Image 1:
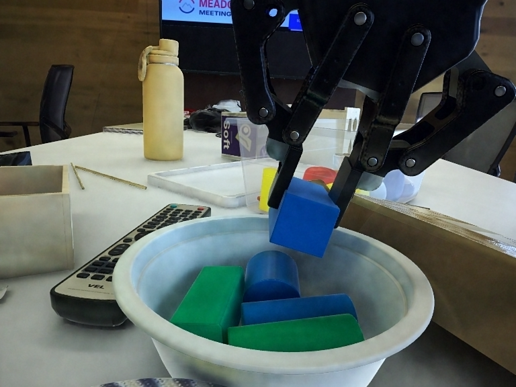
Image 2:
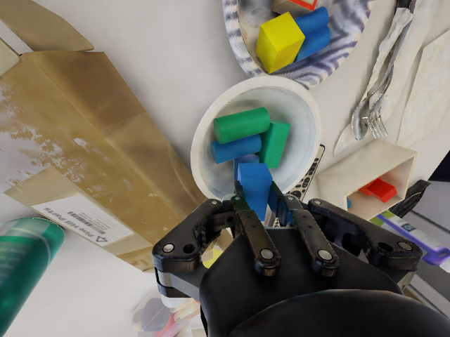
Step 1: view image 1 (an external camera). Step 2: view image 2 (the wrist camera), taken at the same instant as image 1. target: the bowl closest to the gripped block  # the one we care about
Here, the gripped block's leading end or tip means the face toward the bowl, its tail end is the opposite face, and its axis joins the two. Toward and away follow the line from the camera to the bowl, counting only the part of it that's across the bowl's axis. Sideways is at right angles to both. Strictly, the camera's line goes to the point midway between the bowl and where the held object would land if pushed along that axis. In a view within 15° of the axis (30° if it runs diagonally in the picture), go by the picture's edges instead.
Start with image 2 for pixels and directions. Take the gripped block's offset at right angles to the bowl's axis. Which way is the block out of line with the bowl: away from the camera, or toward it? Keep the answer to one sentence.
It is out of line away from the camera.
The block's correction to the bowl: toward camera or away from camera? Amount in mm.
Toward camera, 19.6 mm.
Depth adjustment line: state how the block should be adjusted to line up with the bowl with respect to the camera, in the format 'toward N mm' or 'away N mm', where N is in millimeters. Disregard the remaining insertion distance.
toward 19.6 mm
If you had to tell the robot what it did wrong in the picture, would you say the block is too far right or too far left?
I'd say it's too far left.
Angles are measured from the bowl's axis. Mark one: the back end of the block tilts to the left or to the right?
left
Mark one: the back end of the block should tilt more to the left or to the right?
right
